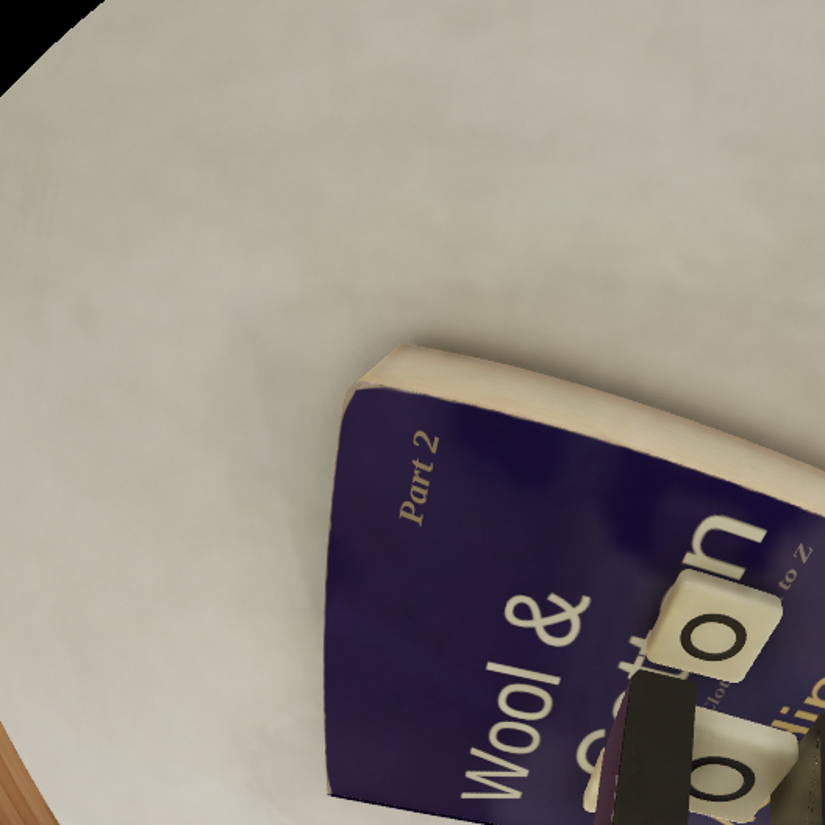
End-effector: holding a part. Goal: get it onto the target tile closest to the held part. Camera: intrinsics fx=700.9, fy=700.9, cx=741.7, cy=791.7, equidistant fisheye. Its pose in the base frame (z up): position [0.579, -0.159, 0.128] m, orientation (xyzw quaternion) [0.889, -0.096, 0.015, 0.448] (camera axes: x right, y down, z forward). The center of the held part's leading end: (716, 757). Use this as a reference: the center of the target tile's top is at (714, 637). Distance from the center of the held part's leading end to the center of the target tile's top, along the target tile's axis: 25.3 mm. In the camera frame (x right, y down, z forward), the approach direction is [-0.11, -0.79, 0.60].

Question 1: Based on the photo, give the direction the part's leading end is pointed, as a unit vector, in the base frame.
[0.07, -0.02, -1.00]
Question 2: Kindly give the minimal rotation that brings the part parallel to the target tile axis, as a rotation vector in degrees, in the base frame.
[1, 4, 0]
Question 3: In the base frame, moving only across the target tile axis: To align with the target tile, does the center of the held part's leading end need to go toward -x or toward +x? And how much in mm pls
2.3 mm +x
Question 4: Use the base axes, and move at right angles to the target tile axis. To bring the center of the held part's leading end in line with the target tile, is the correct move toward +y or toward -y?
+y
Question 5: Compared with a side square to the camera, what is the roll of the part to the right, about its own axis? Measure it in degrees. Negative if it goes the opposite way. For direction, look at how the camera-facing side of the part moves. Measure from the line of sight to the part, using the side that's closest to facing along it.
24
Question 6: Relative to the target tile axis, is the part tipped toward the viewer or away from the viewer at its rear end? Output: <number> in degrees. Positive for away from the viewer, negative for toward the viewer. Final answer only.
-1
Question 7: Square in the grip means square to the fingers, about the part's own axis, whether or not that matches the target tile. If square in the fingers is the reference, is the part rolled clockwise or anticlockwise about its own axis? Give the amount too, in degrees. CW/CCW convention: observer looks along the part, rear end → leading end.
5 degrees clockwise
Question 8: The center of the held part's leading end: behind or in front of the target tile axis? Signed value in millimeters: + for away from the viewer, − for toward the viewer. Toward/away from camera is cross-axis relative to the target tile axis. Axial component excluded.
2.5
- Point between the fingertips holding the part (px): (734, 735)
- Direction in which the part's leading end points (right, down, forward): [-0.04, -0.79, 0.61]
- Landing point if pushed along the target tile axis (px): (703, 649)
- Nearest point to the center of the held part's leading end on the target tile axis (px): (728, 745)
